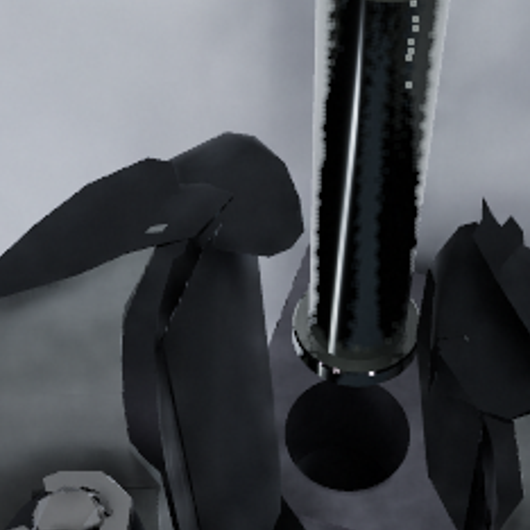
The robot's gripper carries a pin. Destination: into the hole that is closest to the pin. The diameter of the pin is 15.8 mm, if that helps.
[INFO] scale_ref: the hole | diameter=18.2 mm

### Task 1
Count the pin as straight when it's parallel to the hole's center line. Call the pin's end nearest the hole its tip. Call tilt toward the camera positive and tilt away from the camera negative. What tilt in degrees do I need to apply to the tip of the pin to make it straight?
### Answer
-7°
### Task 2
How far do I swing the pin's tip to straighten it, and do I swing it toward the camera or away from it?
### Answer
7°, away from the camera
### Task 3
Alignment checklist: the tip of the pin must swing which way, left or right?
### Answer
left
